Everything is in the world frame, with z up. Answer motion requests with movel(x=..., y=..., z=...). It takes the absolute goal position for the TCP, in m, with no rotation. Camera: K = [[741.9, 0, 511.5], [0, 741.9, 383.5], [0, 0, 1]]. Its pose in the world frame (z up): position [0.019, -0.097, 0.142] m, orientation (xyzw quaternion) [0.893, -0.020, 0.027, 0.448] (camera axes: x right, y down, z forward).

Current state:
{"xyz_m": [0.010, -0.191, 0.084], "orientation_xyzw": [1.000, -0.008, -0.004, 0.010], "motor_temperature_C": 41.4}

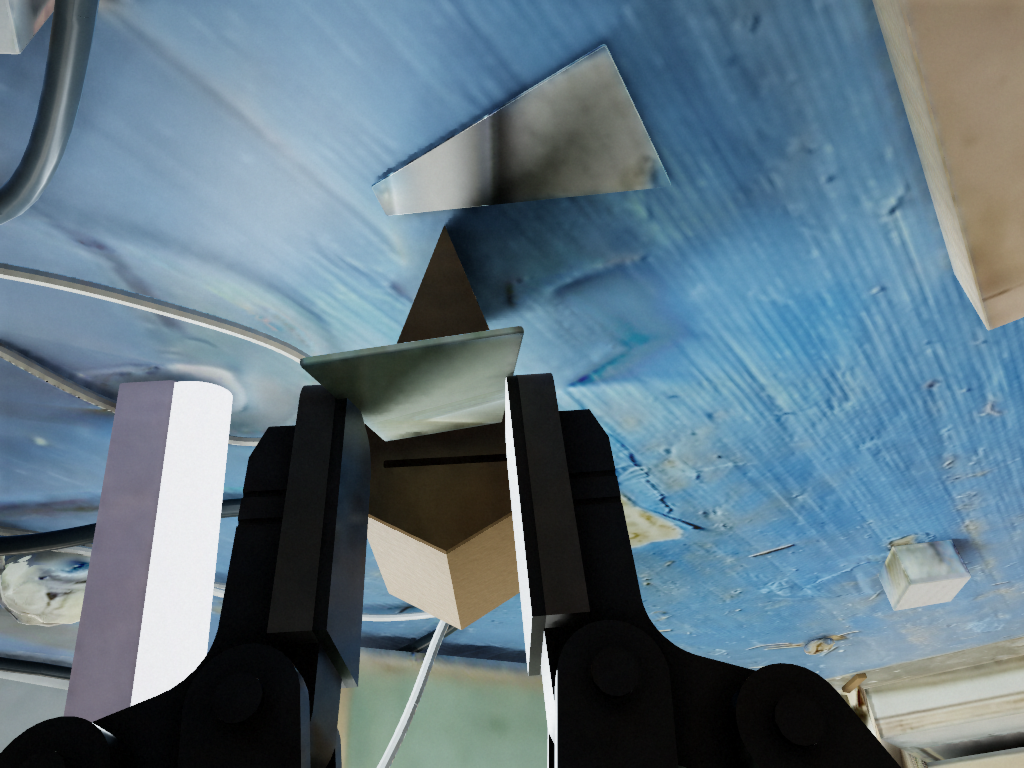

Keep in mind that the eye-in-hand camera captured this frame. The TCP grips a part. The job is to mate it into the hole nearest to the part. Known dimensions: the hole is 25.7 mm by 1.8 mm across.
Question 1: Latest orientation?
[1.000, -0.008, -0.004, 0.010]

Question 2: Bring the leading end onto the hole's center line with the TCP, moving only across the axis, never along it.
movel(x=0.010, y=-0.191, z=0.088)
